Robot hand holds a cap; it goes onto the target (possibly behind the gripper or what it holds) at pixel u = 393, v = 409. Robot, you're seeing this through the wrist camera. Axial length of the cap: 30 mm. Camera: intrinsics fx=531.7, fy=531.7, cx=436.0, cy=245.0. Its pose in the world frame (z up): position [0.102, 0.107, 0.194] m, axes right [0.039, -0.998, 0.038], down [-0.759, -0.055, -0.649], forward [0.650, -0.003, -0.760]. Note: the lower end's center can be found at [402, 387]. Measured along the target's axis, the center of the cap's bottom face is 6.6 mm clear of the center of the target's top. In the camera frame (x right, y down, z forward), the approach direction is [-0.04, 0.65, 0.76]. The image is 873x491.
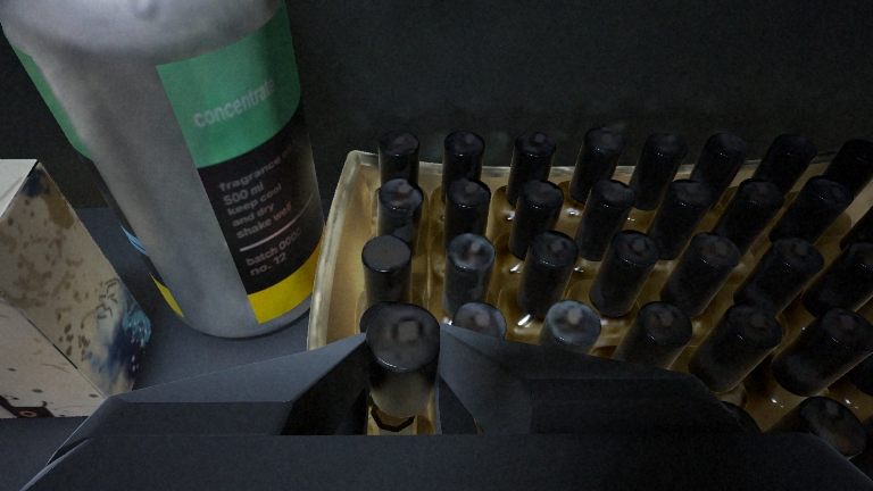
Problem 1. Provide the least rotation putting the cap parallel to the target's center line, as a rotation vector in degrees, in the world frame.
[-2, 5, 0]
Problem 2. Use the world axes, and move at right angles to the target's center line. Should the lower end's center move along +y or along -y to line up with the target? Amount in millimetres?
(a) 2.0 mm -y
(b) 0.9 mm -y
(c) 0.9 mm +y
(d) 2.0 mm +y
d
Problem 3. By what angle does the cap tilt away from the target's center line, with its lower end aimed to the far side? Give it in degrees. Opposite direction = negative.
5
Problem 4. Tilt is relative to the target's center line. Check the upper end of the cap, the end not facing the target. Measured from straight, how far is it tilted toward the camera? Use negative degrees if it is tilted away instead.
5°
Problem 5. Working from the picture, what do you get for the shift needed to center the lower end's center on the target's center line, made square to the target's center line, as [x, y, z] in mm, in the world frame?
[-3.0, 2.0, 0.0]
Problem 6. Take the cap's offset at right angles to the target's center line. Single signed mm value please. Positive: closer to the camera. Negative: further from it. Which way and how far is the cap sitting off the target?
-2.8
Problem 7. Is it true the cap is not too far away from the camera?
No
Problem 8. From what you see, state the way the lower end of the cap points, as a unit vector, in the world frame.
[0.09, 0.03, -1.00]
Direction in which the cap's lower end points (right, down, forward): [-0.06, 0.58, 0.81]
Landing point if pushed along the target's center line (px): [402, 398]
